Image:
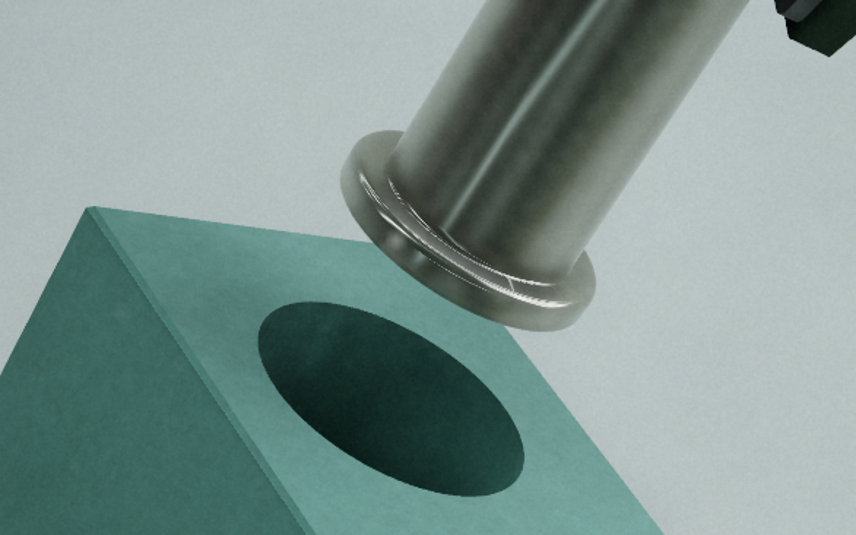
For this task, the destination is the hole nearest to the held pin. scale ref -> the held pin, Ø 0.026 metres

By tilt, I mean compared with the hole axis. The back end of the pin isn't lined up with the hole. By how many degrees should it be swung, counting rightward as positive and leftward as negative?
-2°
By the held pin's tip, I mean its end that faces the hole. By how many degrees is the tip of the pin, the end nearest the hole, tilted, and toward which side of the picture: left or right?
2° to the left
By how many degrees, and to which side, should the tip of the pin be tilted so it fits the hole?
2° to the right
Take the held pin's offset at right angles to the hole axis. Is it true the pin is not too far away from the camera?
No
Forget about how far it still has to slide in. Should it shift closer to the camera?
Yes
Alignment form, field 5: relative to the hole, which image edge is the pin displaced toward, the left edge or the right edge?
Left edge
